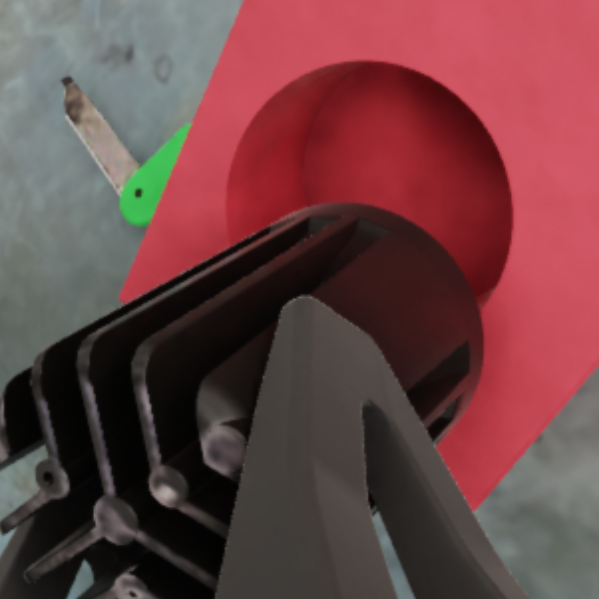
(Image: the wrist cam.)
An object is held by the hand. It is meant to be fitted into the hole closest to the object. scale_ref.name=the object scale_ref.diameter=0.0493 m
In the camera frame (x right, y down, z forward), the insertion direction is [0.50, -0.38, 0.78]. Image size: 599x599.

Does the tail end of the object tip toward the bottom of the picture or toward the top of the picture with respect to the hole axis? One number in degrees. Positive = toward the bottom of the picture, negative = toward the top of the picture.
-1.6
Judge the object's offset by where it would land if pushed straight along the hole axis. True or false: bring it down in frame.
False
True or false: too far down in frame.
True
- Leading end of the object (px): (346, 338)
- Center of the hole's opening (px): (358, 220)
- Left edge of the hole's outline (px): (225, 203)
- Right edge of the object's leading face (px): (483, 364)
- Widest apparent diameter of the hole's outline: 303 px
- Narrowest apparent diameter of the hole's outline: 284 px
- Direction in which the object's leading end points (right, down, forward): [0.50, -0.35, 0.79]
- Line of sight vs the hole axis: 23.9 deg
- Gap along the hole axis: 4.6 mm
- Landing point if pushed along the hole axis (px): (356, 331)
